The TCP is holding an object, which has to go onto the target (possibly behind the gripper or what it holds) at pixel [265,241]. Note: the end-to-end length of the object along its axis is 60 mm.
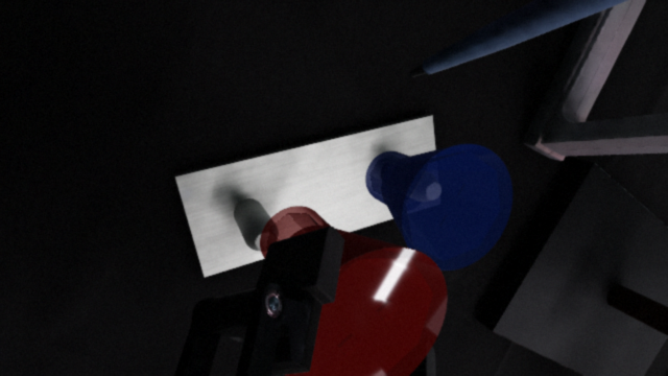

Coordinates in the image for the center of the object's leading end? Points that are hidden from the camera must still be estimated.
[292, 237]

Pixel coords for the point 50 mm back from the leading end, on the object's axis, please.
[355, 311]

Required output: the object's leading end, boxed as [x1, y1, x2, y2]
[259, 205, 324, 268]

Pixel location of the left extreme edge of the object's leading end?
[259, 243]

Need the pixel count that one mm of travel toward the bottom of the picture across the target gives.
2.4

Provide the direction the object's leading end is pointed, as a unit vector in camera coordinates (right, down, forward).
[-0.44, -0.34, 0.83]

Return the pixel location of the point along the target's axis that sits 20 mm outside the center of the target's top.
[277, 262]

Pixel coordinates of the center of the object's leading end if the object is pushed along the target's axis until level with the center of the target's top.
[291, 235]

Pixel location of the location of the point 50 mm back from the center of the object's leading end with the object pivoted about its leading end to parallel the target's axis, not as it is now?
[339, 298]

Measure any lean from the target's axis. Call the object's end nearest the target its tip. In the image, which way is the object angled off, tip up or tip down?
Tip up

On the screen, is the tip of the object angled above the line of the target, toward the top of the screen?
Yes

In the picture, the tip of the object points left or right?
left

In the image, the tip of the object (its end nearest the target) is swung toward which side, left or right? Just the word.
left

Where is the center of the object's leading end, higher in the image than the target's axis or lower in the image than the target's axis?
higher

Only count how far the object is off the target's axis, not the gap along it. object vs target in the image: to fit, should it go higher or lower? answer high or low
low
